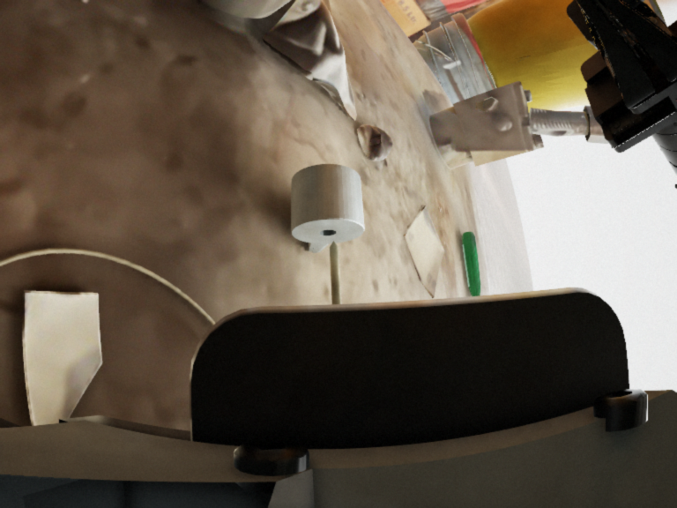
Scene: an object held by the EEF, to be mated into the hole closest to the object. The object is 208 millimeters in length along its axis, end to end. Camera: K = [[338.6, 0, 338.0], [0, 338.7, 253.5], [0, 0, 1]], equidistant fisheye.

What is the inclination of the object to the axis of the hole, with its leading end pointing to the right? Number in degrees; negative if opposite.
0
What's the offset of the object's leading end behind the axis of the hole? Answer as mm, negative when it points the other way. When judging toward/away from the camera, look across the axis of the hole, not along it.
0.2
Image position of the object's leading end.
(333, 240)
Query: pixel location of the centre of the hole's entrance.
(327, 232)
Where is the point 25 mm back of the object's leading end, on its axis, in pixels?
(336, 299)
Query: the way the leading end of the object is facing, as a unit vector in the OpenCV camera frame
[-0.05, -0.96, 0.29]
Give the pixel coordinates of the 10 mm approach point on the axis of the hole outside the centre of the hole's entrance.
(328, 255)
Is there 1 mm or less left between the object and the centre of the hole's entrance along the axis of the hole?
no
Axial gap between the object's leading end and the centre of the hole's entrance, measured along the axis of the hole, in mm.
3.6 mm
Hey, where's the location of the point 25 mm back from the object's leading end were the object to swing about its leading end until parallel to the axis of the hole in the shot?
(336, 299)
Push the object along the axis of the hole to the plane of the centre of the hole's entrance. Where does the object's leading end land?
(333, 232)
